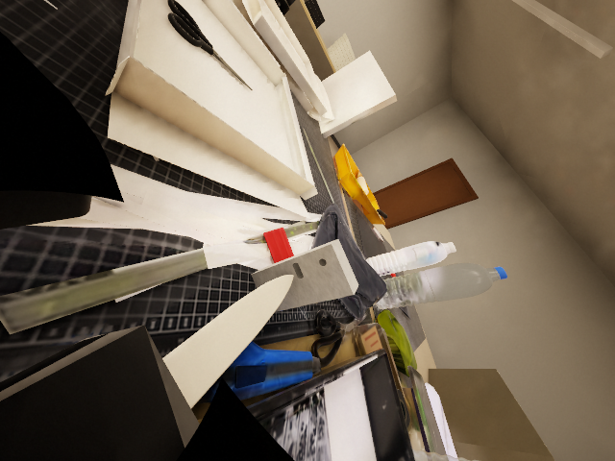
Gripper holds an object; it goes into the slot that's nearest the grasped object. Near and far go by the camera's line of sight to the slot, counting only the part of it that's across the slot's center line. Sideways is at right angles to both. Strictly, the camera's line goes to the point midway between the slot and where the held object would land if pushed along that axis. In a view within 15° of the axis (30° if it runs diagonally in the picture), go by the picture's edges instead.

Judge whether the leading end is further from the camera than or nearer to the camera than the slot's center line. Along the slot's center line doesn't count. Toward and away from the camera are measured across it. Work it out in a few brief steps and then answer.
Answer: Leading end at (292, 275), slot at (298, 270)
Gap along the axis ≈ 4.1 mm
Pushed straight in, it lands at (294, 273)
Its miss has a component of 4.6 px further from the camera
Scale that way ≈ 0.87 px/mm
Offset = 4.6 / 0.87 = 5.3 mm
So: further

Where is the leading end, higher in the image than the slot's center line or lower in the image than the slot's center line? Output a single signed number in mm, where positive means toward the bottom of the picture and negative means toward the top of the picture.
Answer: +0.5

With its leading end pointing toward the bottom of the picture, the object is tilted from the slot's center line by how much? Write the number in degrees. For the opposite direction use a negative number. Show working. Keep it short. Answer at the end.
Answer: Leading end at (292, 275)
50 mm back along its center line: (256, 308)
If it were straight, that would be at (255, 303)
The difference has a component of 4.9 px toward the bottom of the picture
At about 1.48 px/mm, that's 4.9 / 1.48 = 3.3 mm
Its back end leans asin(3.3 / 50) = 4° that way, so its leading end points toward the top of the picture
So: -4

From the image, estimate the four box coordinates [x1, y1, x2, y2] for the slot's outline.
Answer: [292, 262, 303, 278]

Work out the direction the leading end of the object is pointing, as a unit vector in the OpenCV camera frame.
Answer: [0.42, -0.24, 0.87]

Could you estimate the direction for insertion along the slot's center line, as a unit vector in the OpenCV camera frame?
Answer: [0.44, -0.17, 0.88]

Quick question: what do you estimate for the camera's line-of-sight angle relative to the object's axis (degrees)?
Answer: 41°
